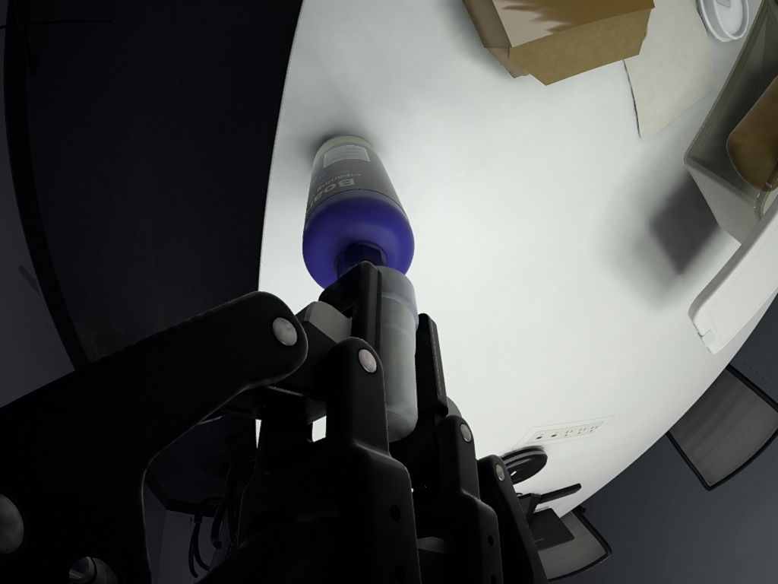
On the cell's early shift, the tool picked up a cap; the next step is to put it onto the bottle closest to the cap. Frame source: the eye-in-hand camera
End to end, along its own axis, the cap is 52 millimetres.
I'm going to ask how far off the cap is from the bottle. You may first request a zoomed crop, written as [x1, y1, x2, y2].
[300, 210, 440, 350]
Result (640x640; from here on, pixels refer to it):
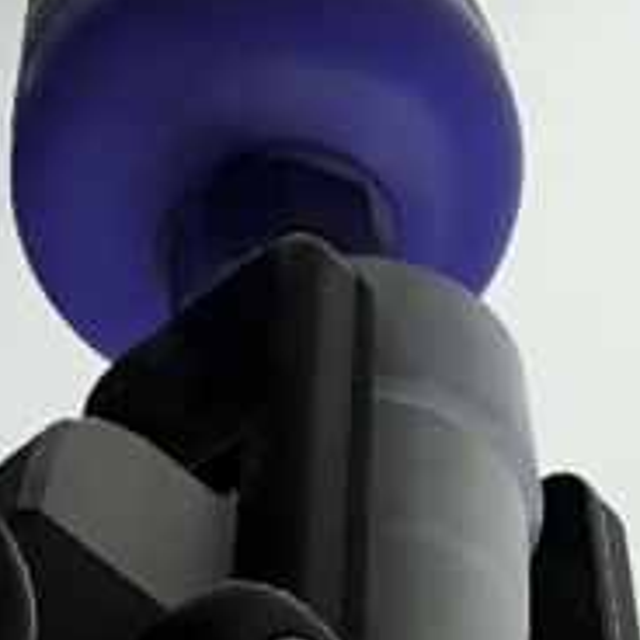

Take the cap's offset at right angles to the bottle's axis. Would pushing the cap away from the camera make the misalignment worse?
No

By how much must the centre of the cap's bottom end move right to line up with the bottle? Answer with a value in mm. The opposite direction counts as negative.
-4.2

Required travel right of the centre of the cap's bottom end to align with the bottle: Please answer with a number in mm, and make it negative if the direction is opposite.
-4.2

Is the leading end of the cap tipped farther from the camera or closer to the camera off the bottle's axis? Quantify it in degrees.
Farther, 1 degree

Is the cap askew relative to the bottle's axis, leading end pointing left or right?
Right

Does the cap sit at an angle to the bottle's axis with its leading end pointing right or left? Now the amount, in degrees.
Right, 7 degrees

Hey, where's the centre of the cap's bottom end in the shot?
(358, 395)

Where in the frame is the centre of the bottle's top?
(291, 323)

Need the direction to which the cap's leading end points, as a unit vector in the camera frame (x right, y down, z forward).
[-0.02, -0.59, 0.80]

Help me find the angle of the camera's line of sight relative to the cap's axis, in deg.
37 degrees

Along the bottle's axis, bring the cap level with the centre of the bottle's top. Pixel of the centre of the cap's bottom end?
(335, 280)
